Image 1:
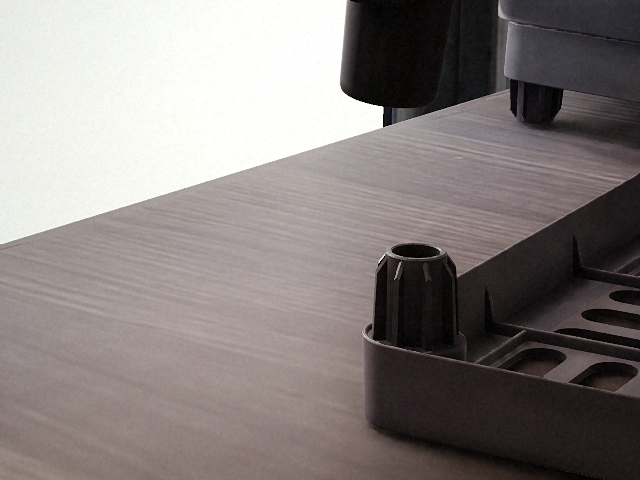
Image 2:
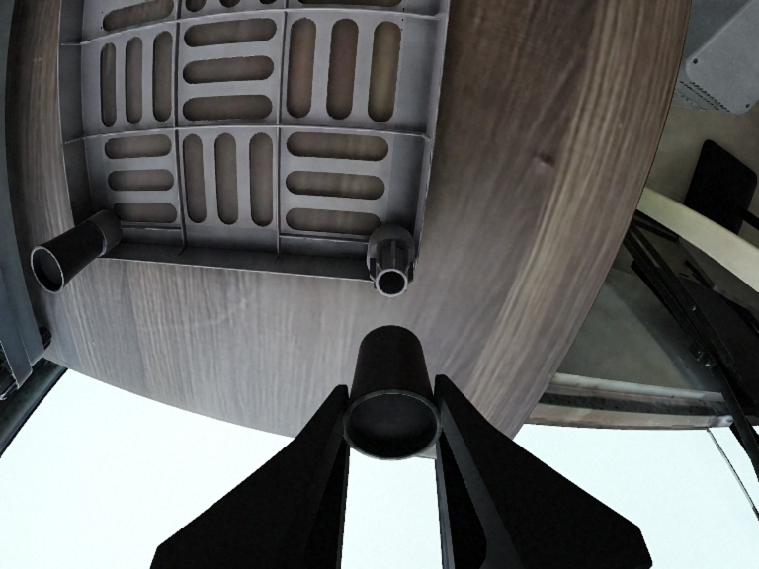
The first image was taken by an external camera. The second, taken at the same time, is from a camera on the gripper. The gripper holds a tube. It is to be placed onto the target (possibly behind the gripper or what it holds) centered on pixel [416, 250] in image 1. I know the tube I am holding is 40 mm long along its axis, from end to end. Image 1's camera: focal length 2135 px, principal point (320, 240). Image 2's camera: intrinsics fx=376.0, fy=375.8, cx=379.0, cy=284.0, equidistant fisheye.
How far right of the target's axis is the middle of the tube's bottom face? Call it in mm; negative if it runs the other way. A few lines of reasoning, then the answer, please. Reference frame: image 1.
Leading end at (387, 95), target at (416, 250)
Gap along the axis ≈ 35.7 mm
Pushed straight on, it lands at (383, 244)
Its miss has a component of 32.9 px left
Scale that way ≈ 4.31 px/mm
Offset = 32.9 / 4.31 = 7.6 mm
Answer: -7.6
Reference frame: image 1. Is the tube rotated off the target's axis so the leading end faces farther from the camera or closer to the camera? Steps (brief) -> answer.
If it were straight, the tube would be seen about 77° from end-on
It's seen about 75° from end-on
Its back end leans 77 - 75 = 2° closer to the camera, so its leading end points farther from the camera
Answer: Farther
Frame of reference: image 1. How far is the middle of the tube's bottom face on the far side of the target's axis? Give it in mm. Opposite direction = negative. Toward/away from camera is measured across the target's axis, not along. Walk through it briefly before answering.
Image 1: leading end at (387, 95), target at (416, 250)
Image 2: leading end at (390, 350), target at (391, 282)
Let g be the gap along the axis, d the offset away from image 1's camera, and s the offset to the right in image 1
s ≈ -7.6 mm
In image 1 it looks 35.2 mm out along the axis: 0.96 g + 0.29 d = 35.2
In image 2 it looks -0.7 mm across the axis (right is positive): -0.94 d - 0.35 s = -0.7
Solving: g = 35.6 mm, d = 3.6 mm
Answer: 3.6
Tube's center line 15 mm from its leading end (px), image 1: (396, 31)
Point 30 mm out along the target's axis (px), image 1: (420, 124)
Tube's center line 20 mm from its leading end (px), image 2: (391, 384)
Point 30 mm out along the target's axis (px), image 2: (392, 322)
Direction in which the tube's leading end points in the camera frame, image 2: [0.02, -0.38, 0.92]
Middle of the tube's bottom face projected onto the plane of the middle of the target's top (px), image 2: (390, 299)
